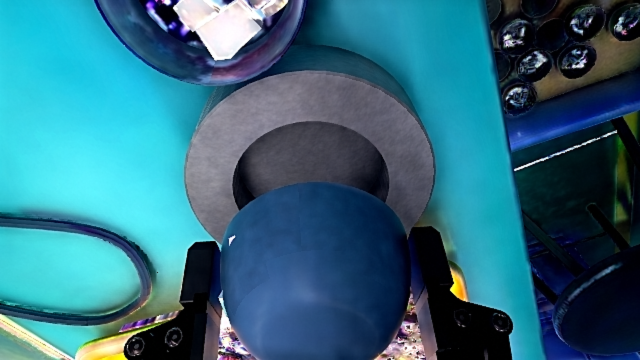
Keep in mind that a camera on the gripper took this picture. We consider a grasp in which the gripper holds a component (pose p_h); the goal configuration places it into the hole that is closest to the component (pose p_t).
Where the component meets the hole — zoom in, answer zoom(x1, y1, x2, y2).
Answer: zoom(90, 30, 420, 360)
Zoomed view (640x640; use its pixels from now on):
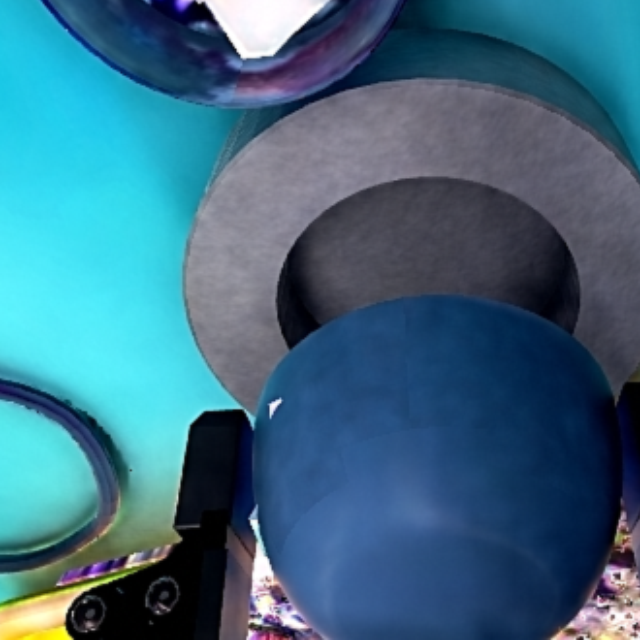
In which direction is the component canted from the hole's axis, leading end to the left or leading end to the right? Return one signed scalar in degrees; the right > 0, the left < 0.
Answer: 0
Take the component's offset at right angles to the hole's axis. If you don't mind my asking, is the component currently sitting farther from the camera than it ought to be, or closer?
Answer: closer
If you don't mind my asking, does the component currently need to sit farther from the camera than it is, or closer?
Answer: farther
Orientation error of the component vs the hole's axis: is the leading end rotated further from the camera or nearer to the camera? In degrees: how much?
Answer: 1° further
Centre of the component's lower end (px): (437, 438)
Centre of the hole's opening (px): (429, 311)
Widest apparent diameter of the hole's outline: 305 px
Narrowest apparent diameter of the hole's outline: 240 px
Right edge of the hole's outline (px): (580, 303)
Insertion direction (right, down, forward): [-0.05, -0.59, 0.80]
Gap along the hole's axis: 37.5 mm
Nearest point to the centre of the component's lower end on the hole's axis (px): (436, 443)
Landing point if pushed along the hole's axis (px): (430, 306)
